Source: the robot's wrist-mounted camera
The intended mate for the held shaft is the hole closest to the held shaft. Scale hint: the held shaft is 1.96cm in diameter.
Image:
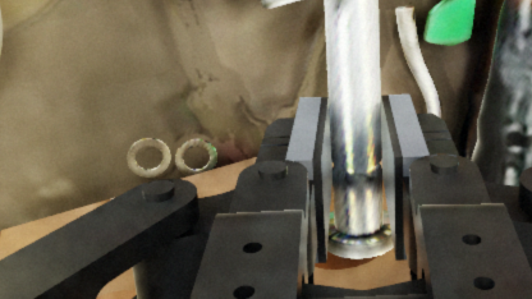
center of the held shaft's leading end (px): x=359, y=240
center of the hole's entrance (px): x=344, y=240
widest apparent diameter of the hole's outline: 94 px
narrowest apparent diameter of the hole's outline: 52 px
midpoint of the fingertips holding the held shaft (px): x=356, y=145
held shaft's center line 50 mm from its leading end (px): x=352, y=43
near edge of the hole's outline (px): x=347, y=268
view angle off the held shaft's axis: 59.4°
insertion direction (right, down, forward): [0.12, 0.94, 0.31]
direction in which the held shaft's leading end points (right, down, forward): [0.03, 0.96, 0.28]
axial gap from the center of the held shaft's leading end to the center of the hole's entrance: 1.5 mm
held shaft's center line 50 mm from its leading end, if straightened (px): x=331, y=47
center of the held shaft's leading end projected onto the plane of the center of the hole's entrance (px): x=360, y=245
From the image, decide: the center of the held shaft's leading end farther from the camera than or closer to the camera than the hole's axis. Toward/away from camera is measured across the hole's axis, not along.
closer
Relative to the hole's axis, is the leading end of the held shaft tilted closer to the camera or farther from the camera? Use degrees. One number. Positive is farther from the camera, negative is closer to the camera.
-1.7
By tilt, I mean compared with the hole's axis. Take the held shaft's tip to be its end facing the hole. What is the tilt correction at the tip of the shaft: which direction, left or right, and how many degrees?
Right, 5.7°
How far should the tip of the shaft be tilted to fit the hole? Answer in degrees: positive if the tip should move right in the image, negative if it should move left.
+5.7°
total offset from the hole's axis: 5.0 mm
